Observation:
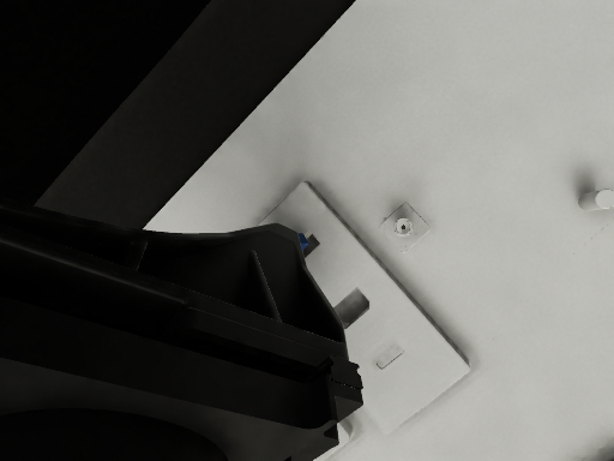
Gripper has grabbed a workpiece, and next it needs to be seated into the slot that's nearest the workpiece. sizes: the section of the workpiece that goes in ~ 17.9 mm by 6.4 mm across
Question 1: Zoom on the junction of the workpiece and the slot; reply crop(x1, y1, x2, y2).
crop(250, 180, 370, 300)
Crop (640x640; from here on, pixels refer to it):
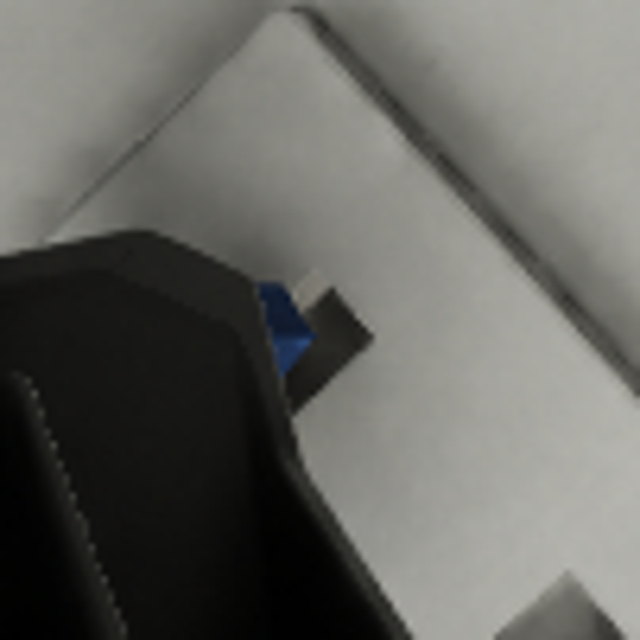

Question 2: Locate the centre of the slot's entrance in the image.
[268, 377]

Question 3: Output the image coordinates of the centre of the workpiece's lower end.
[248, 374]

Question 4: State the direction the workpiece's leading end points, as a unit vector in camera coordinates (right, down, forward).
[0.70, 0.02, 0.71]

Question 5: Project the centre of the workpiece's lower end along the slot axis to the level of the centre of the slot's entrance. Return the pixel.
[264, 372]

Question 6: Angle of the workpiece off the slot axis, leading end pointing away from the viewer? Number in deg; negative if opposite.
-28

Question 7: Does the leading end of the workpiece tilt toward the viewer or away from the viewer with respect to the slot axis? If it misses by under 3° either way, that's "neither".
Toward
